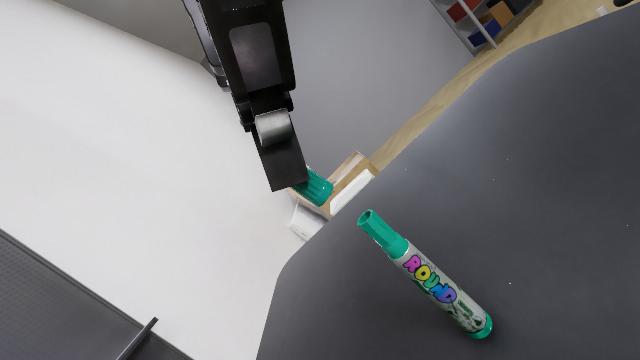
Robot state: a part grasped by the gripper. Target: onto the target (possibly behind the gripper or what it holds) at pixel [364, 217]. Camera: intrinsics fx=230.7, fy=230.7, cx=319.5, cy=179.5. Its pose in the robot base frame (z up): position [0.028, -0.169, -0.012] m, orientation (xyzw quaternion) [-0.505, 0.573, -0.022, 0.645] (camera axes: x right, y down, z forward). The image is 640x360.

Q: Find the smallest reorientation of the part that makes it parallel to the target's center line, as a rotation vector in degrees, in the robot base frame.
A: [4, 8, 0]
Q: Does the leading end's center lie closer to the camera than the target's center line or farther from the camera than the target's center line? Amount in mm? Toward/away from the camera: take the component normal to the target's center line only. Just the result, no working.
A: 5.8 mm farther
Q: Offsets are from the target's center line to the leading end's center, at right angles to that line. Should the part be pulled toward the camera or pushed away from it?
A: pulled
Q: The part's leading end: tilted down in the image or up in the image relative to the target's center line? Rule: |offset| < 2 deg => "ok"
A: up
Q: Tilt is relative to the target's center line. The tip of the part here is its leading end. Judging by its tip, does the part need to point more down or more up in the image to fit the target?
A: down
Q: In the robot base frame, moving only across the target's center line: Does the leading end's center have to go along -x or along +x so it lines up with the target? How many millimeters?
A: 0.1 mm -x
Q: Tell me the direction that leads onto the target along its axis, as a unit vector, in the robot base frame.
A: [0.00, 0.00, -1.00]
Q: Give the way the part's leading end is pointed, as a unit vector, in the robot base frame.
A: [0.13, -0.08, -0.99]
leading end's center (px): (325, 195)
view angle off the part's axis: 74 deg
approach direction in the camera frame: [0.72, 0.68, 0.17]
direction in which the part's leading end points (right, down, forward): [0.80, 0.56, 0.22]
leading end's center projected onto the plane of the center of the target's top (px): (354, 222)
